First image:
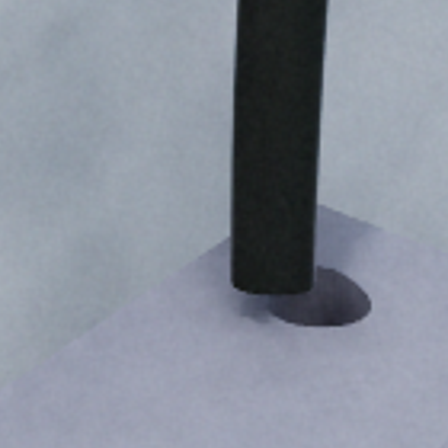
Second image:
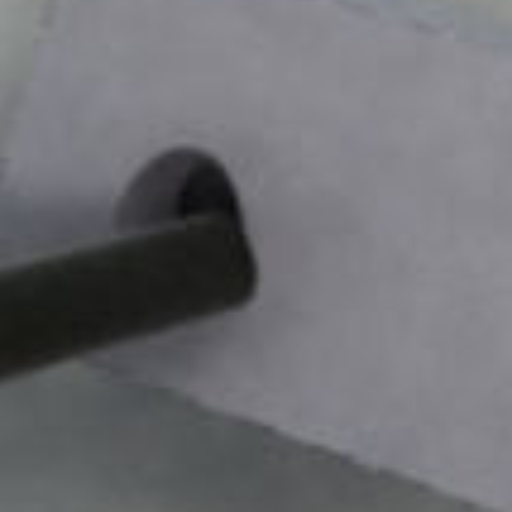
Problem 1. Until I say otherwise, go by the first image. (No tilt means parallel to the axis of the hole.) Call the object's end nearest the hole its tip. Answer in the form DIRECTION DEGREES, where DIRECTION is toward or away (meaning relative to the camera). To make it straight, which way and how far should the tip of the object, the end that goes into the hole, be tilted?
away 10
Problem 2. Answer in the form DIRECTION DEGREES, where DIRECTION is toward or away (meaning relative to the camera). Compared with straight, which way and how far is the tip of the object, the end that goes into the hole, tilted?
toward 10
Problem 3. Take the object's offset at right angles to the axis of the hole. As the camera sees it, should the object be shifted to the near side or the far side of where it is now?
the far side
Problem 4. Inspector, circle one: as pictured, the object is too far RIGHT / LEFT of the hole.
Left
